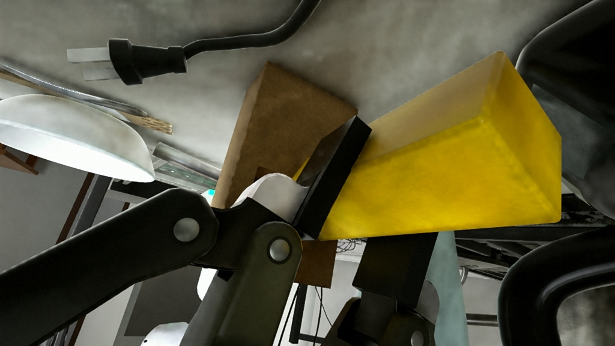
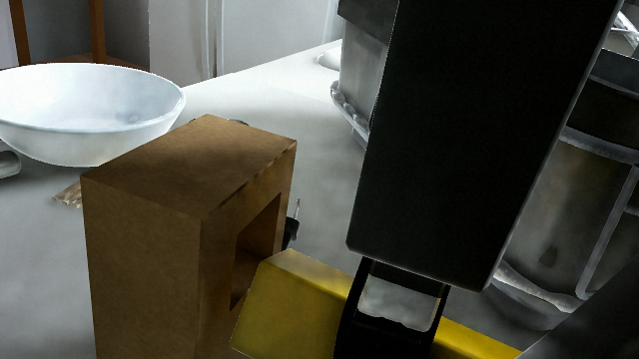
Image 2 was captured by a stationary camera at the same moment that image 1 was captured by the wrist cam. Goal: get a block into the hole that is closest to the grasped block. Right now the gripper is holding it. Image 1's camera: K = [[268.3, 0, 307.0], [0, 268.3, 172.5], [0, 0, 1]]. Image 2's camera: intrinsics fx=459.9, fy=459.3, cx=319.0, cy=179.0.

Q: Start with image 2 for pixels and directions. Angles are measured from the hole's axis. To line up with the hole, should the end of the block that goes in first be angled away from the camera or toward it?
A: away

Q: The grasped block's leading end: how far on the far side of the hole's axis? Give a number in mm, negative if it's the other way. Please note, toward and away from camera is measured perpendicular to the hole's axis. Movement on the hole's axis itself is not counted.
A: -4.1

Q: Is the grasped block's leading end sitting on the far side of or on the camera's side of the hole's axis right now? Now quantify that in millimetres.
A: 4.1 mm to the camera's side

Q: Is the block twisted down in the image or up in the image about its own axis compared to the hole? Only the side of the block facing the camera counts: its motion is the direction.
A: Up

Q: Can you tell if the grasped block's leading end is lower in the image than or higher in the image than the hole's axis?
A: Lower

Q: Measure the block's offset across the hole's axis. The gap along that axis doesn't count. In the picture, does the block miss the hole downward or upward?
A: It misses downward in the picture.

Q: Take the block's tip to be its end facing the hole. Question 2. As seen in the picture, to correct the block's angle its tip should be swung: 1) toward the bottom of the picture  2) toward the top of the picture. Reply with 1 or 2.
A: 1

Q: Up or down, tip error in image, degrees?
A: Up 3.9°

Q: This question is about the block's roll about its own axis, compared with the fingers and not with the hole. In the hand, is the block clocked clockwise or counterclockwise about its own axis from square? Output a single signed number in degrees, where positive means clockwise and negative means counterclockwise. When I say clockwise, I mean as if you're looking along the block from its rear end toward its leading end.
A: +6.0
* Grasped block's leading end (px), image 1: (313, 198)
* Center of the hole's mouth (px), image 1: (281, 206)
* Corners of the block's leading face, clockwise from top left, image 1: (306, 157), (346, 197), (320, 242), (274, 200)
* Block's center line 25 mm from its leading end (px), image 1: (348, 187)
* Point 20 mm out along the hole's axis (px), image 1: (302, 203)
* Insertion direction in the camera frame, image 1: [-0.49, 0.19, 0.85]
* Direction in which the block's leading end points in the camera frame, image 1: [-0.52, 0.25, 0.82]
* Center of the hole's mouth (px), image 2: (256, 249)
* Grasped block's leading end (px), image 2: (260, 292)
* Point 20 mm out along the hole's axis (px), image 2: (312, 270)
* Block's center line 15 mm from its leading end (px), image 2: (303, 313)
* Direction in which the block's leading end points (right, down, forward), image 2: [-0.91, -0.37, 0.21]
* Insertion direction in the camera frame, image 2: [-0.93, -0.29, 0.24]
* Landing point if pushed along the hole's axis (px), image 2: (238, 283)
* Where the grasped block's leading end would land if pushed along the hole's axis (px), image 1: (305, 200)
